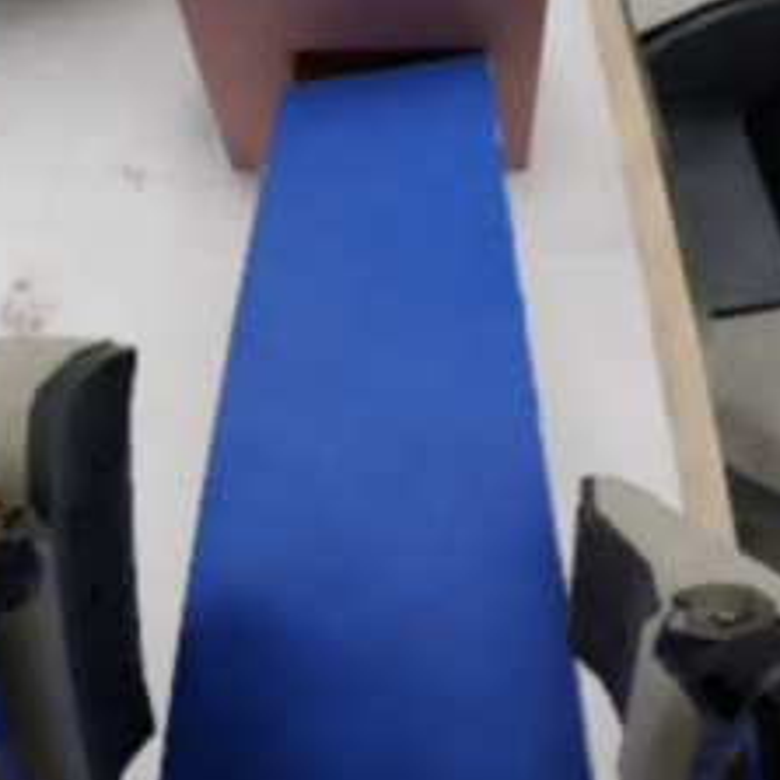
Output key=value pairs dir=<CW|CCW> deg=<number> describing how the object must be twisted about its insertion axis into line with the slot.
dir=CW deg=10
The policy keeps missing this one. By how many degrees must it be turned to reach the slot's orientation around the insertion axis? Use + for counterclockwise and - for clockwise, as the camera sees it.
-10°
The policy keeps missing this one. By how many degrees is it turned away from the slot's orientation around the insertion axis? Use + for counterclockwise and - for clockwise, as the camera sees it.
10°
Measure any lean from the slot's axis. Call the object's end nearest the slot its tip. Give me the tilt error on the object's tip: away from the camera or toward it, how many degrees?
Away from the camera, 15°
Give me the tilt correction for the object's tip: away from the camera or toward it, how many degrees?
Toward the camera, 15°
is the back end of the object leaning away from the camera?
no
